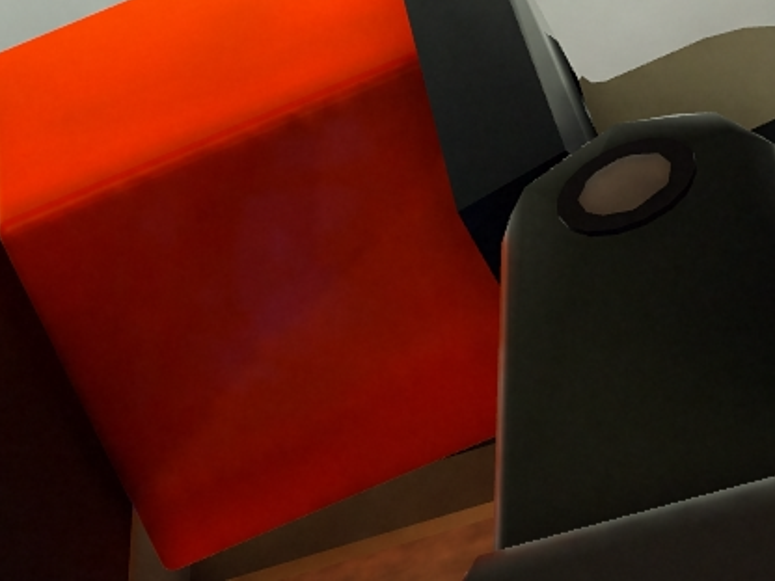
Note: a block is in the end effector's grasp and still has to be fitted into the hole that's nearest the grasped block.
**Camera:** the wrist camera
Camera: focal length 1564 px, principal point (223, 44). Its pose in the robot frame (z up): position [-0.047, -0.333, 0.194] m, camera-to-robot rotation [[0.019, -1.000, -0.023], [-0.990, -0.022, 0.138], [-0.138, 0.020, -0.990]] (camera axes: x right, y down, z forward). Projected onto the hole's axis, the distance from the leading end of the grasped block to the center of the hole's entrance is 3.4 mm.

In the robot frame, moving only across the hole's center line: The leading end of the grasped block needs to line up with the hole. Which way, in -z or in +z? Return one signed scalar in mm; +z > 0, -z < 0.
0
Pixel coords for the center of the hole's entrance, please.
(297, 425)
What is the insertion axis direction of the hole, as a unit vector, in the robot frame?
[-0.89, -0.32, -0.32]
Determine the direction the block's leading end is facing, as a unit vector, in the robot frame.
[-0.86, -0.31, -0.41]
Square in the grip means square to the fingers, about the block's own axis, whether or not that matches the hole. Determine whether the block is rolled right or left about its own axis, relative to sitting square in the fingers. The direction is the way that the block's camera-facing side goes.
Right
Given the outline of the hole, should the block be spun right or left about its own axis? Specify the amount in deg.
9 degrees left
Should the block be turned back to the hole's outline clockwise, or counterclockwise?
clockwise
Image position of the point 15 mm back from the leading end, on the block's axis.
(257, 215)
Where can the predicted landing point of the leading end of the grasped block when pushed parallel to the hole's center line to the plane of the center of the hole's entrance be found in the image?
(337, 411)
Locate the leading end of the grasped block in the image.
(323, 375)
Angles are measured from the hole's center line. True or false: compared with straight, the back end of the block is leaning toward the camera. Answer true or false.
true
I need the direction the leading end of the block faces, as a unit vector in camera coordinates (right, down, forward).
[0.34, 0.86, 0.38]
